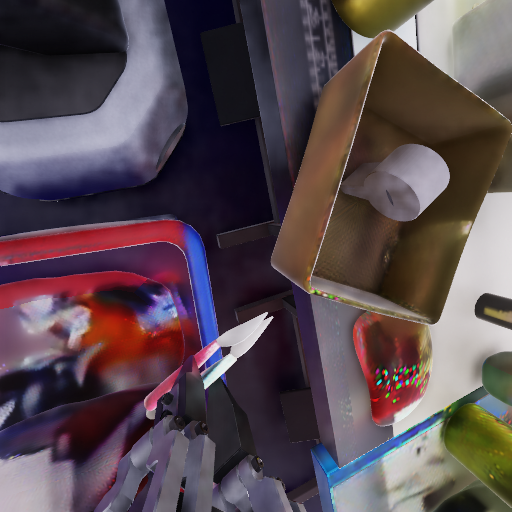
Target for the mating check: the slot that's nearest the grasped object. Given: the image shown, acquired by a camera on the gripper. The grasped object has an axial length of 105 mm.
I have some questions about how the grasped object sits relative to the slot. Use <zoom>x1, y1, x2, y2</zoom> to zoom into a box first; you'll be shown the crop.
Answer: <zoom>160, 150, 450, 440</zoom>
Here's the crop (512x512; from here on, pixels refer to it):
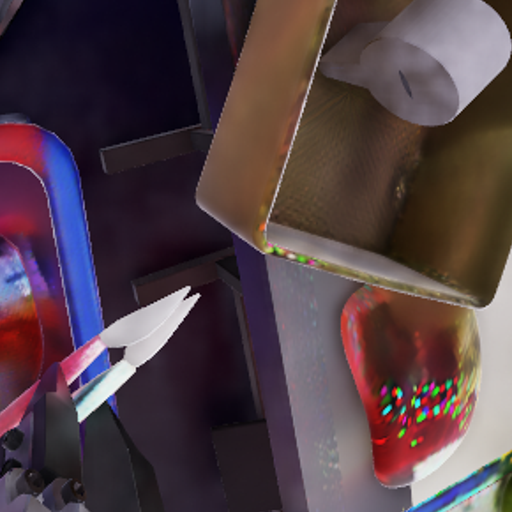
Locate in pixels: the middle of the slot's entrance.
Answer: (405, 84)
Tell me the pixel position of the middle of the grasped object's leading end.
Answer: (194, 290)
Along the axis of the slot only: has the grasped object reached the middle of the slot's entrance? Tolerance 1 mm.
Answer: no
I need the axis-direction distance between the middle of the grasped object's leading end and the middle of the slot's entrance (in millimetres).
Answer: 106.5 mm
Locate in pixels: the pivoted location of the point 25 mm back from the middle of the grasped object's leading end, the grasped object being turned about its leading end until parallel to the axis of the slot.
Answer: (141, 343)
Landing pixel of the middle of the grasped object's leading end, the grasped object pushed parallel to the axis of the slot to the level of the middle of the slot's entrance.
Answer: (399, 89)
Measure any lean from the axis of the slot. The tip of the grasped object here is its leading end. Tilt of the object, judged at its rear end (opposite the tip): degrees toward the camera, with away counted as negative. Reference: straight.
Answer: -15°
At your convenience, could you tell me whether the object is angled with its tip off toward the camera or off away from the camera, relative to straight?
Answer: Toward
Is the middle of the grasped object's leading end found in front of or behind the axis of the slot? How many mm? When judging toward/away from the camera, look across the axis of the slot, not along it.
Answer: behind, 4.6 mm
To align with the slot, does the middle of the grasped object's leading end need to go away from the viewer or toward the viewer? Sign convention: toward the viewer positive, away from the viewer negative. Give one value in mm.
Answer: 4.6
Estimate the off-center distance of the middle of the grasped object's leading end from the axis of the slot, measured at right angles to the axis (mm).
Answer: 4.7 mm
